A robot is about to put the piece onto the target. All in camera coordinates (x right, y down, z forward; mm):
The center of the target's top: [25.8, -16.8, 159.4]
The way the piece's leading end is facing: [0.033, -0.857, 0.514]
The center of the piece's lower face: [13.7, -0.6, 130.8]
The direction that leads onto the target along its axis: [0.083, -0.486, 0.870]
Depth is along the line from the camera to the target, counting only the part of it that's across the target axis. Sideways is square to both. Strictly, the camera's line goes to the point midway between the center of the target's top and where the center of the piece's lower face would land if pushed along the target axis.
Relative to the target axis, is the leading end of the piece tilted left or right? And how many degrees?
Right, 2°
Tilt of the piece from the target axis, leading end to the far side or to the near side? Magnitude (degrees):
Near side, 30°
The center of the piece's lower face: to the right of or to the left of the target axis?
Left
